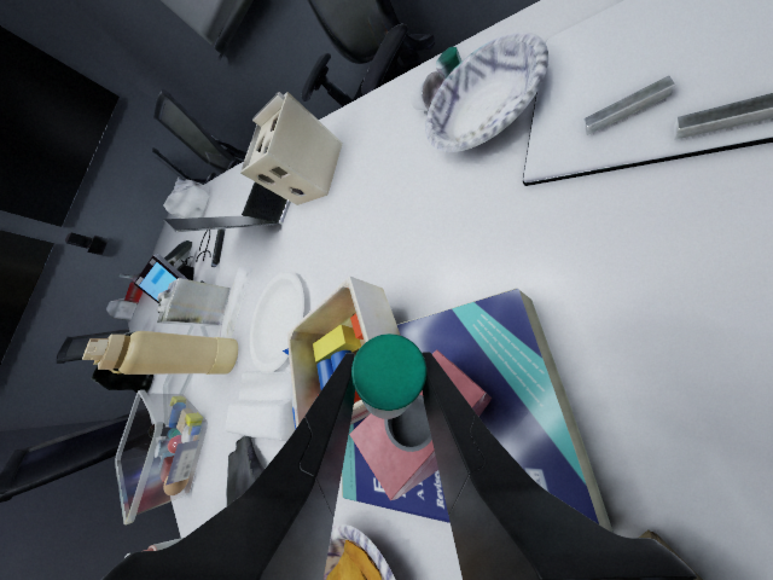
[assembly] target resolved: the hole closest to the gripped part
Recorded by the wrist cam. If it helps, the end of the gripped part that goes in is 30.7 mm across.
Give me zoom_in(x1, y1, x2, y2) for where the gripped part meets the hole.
zoom_in(310, 310, 490, 490)
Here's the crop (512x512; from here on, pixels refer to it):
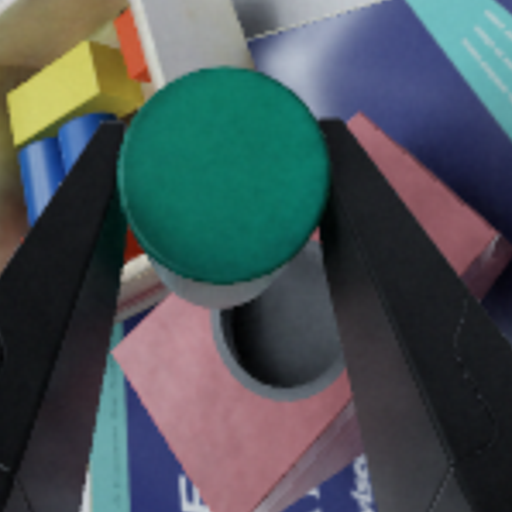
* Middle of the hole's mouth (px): (283, 311)
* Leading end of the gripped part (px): (218, 229)
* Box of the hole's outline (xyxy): [220, 243, 349, 387]
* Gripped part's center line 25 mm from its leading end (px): (218, 205)
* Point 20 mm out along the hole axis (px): (271, 293)
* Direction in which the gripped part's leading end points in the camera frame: [0.00, 0.53, 0.85]

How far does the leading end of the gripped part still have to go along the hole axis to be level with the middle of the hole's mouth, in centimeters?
Unclear from nearly end-on: about 3.10 to 5.10 cm. A look from the side would settle it.
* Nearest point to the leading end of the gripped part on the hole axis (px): (259, 274)
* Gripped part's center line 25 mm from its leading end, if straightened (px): (190, 189)
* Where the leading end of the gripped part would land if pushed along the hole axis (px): (248, 272)

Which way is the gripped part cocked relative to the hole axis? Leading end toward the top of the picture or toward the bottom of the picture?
Up

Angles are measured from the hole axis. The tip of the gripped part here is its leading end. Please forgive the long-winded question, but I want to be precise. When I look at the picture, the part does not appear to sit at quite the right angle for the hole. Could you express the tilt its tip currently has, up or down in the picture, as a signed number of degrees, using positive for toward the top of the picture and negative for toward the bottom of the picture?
+7°

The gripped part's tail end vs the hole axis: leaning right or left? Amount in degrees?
12 deg right

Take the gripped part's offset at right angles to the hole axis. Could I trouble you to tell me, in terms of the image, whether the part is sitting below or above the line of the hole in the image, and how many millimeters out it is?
Above, 9.3 mm

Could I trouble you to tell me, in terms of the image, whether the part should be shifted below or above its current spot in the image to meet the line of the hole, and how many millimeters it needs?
Below, 9.3 mm
